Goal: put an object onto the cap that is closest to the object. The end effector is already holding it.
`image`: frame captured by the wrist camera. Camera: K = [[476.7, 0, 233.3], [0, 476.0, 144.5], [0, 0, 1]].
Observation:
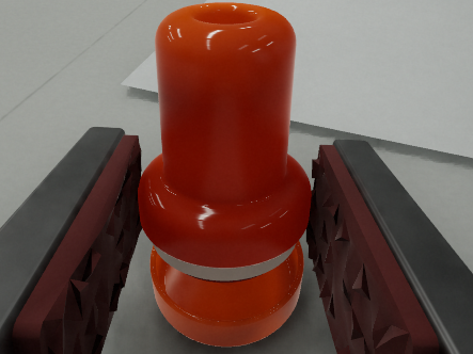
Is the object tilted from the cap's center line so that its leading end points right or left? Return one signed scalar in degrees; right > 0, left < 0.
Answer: -1
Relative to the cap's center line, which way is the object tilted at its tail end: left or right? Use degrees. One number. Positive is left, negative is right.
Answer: -1
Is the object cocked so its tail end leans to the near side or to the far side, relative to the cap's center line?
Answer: Far side
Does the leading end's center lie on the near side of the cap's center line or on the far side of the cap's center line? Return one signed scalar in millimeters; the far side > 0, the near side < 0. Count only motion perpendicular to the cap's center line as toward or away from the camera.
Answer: 0.4
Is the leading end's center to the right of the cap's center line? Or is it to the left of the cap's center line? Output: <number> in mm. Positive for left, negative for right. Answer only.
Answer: 0.4
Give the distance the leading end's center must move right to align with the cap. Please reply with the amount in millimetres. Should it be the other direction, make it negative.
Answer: 0.4
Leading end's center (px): (224, 236)
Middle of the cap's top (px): (227, 254)
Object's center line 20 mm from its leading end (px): (225, 124)
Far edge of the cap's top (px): (226, 198)
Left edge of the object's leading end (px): (155, 236)
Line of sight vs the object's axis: 49 degrees
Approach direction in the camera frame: [0.00, 0.77, 0.64]
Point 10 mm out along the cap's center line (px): (226, 212)
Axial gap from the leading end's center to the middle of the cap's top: 4.1 mm
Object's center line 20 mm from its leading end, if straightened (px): (223, 138)
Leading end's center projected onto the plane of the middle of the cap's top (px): (224, 252)
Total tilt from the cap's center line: 10 degrees
